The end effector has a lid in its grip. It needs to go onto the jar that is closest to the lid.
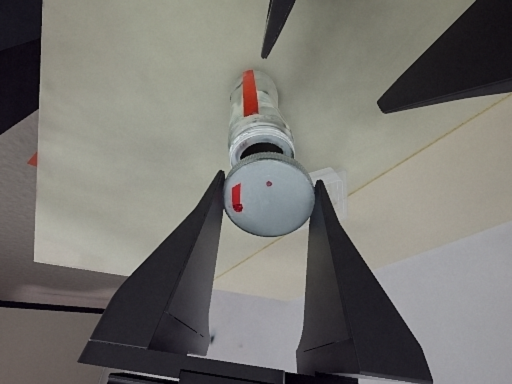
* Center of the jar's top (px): (262, 162)
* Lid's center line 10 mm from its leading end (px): (267, 202)
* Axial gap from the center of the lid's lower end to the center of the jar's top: 29.1 mm
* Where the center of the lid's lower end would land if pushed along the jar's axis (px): (263, 162)
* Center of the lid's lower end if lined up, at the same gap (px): (266, 193)
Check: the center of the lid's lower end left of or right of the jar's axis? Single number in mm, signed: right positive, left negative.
0.8
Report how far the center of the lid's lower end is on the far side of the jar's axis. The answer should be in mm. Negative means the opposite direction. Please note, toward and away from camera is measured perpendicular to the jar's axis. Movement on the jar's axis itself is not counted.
0.3
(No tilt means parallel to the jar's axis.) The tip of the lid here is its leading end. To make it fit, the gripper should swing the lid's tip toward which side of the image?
Left
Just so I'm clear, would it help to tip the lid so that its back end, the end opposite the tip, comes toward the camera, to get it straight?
No
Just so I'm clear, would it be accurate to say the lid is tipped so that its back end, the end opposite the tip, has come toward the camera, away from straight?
Yes
